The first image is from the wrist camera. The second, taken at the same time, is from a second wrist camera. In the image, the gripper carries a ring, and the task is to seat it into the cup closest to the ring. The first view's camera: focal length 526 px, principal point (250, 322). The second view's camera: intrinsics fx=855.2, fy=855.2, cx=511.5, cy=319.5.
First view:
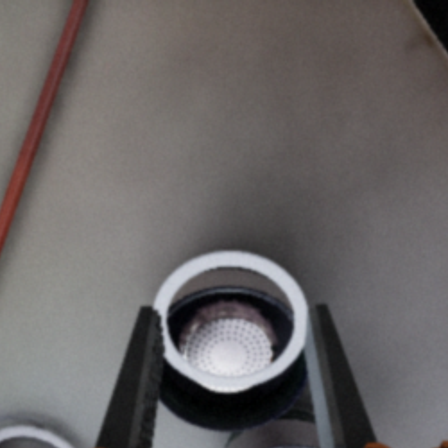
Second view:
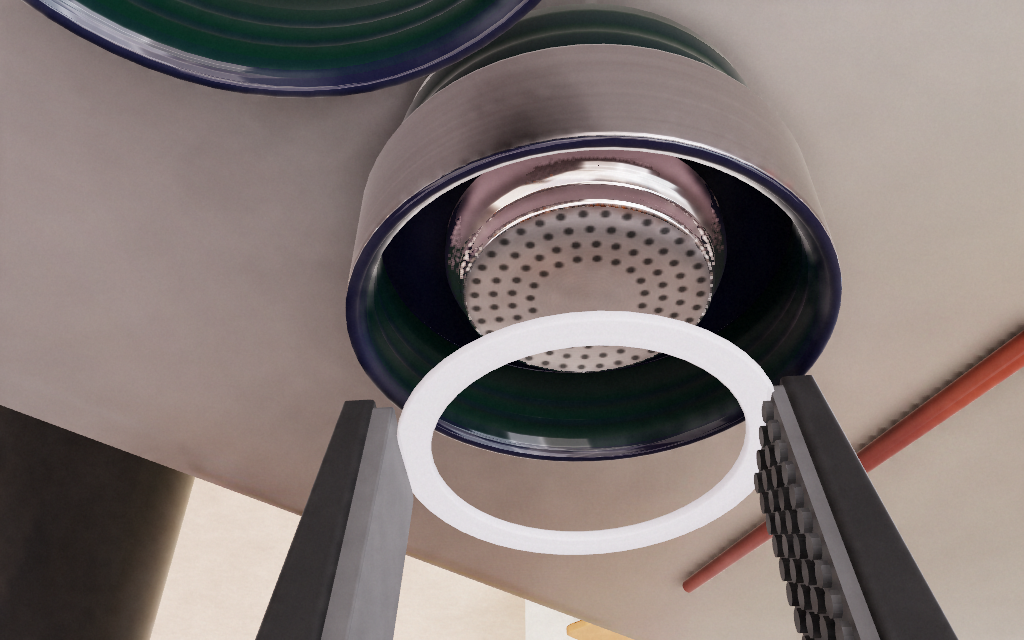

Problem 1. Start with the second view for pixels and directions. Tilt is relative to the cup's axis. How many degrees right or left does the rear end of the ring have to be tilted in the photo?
2° left.
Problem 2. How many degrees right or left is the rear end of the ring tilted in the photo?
2° right.
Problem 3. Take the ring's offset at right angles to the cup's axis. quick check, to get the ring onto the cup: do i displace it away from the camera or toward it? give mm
toward the camera, 21 mm
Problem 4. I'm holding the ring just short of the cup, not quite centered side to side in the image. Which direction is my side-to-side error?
Leftward.
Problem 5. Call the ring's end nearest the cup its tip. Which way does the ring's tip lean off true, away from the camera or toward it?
Away
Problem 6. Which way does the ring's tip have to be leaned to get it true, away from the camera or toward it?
Toward
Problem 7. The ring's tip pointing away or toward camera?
away
